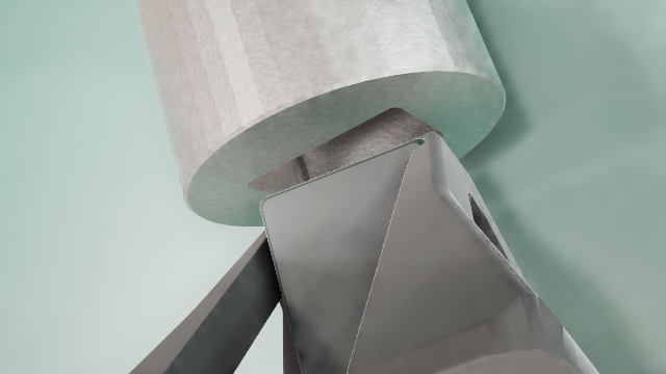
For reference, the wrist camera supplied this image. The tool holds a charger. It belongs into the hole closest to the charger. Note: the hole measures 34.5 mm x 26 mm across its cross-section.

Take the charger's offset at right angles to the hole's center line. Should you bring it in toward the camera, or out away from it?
Out away from it
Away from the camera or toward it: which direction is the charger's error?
Toward the camera.
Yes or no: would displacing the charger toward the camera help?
No
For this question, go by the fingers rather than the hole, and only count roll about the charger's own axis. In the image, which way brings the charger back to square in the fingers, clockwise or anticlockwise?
anticlockwise
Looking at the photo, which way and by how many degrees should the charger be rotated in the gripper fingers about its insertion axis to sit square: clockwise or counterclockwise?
counterclockwise, 10°
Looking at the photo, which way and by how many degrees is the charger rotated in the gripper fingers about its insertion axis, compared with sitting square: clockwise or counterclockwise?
clockwise, 10°
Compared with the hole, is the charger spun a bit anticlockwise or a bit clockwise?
clockwise
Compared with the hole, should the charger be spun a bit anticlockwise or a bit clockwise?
anticlockwise
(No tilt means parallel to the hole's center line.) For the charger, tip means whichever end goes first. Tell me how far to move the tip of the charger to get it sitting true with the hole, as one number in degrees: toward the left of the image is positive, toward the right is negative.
2°
